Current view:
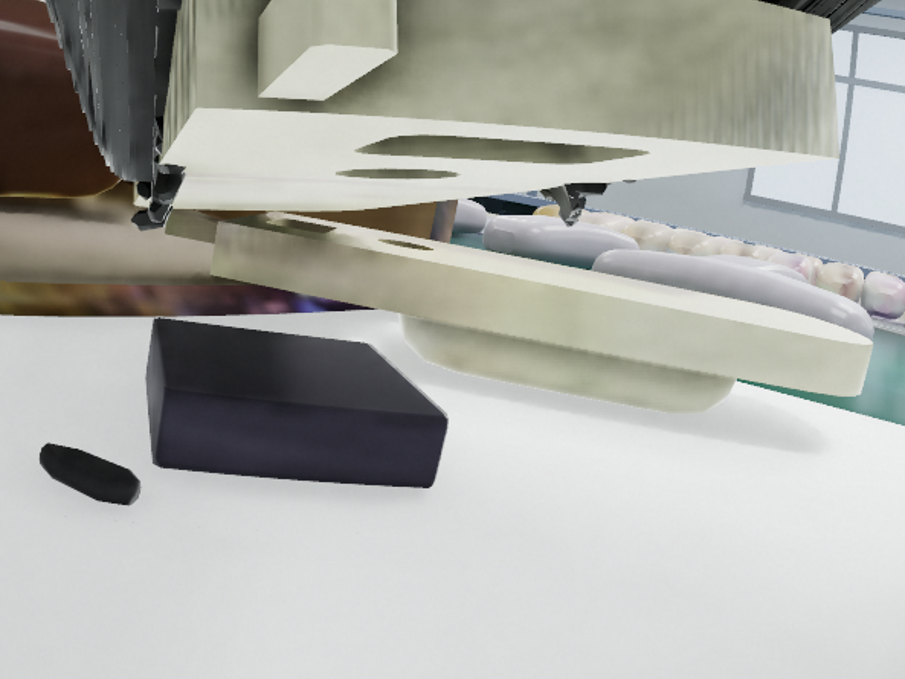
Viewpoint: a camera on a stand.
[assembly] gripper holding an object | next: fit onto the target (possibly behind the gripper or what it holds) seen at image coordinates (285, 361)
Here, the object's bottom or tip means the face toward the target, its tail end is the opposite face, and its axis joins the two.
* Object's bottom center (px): (322, 190)
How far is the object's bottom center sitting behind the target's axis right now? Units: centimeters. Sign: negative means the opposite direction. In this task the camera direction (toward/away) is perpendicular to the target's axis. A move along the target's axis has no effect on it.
-0.01
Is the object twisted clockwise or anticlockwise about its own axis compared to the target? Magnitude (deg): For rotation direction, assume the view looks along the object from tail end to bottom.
1 degree anticlockwise
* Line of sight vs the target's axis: 75 degrees
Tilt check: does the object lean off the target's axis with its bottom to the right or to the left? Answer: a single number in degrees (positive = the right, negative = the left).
9
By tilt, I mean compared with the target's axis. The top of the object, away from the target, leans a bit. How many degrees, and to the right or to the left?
9° to the left
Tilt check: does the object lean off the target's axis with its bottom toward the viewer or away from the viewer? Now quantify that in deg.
6 degrees toward
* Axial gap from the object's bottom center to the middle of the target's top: 1.69 cm
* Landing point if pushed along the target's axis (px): (292, 363)
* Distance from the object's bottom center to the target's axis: 0.07 cm
